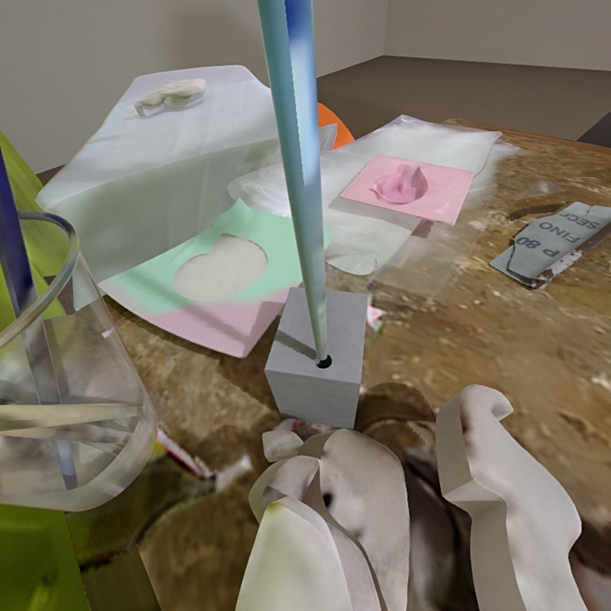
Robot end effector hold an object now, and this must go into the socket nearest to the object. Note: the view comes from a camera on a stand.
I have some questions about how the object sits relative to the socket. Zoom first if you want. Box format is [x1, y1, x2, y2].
[270, 290, 370, 390]
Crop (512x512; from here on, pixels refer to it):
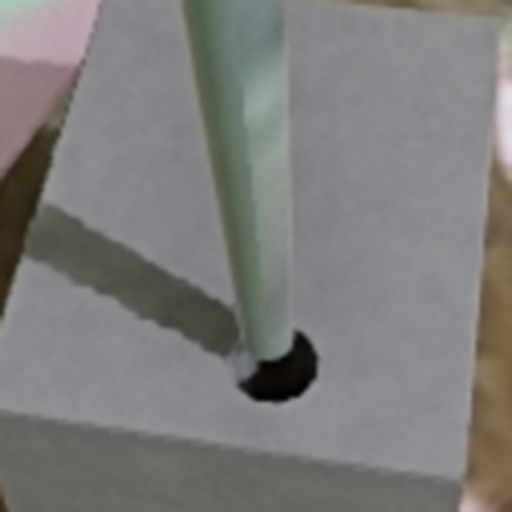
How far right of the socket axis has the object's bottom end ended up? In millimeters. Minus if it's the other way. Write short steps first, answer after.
Leading end at (267, 337), socket at (273, 362)
Gap along the axis ≈ 2.4 mm
Pushed straight in, it lands at (268, 355)
Its miss has a component of 4.2 px left
Scale that way ≈ 14.69 px/mm
Offset = 4.2 / 14.69 = 0.3 mm
=> -0.3
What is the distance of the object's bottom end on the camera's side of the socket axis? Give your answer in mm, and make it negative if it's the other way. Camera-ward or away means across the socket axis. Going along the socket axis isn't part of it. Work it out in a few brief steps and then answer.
Leading end at (267, 337), socket at (273, 362)
Gap along the axis ≈ 2.4 mm
Pushed straight in, it lands at (268, 355)
Its miss has a component of 7.1 px away from the camera
Scale that way ≈ 13.05 px/mm
Offset = 7.1 / 13.05 = 0.5 mm
=> -0.5
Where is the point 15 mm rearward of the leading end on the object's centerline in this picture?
(255, 202)
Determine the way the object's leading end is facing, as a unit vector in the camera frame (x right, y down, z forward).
[0.09, 0.66, 0.75]
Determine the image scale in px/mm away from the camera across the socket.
13.1
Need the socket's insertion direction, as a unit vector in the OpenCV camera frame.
[0.07, 0.65, 0.75]
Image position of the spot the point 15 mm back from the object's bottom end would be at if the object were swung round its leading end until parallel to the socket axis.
(260, 204)
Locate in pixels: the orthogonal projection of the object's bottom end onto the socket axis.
(272, 344)
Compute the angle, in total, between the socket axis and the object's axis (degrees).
1
